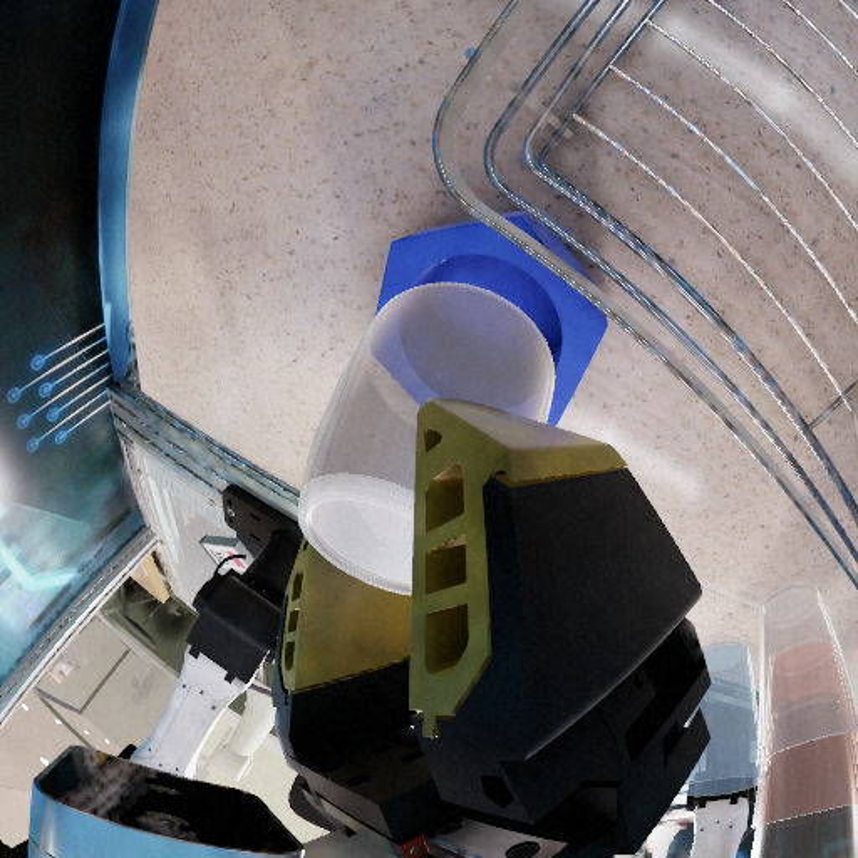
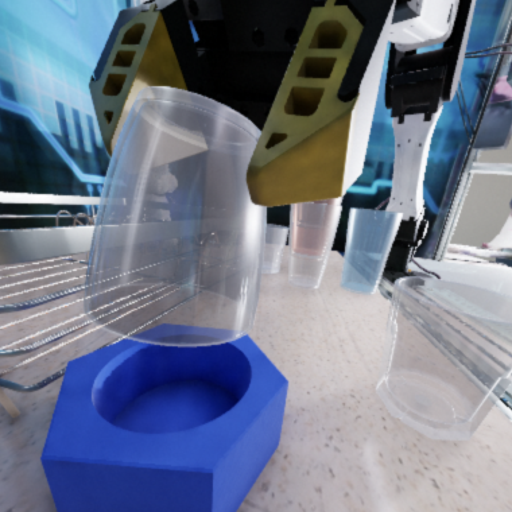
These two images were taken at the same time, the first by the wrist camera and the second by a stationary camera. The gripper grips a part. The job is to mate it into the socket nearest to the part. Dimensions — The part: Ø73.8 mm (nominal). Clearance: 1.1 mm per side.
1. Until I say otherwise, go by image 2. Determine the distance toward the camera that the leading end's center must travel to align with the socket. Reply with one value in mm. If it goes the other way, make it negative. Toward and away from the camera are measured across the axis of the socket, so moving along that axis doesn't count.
+0.9

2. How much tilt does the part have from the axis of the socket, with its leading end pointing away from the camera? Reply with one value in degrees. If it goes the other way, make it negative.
-2

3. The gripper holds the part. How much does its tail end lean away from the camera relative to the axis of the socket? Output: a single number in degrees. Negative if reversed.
+2

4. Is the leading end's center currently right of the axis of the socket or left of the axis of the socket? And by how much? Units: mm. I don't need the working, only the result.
Right, 0.6 mm

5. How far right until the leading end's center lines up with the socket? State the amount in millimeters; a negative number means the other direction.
-0.6
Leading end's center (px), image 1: (456, 372)
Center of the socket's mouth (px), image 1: (477, 337)
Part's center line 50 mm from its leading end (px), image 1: (415, 467)
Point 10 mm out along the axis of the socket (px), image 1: (471, 345)
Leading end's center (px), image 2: (178, 308)
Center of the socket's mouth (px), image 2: (179, 370)
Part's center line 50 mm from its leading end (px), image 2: (194, 200)
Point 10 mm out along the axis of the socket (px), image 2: (179, 354)
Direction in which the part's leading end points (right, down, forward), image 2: [-0.23, 0.94, 0.26]
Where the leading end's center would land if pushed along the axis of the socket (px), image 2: (180, 369)
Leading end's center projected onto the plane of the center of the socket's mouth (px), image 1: (479, 338)

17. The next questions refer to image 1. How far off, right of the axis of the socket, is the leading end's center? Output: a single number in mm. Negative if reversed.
+0.9
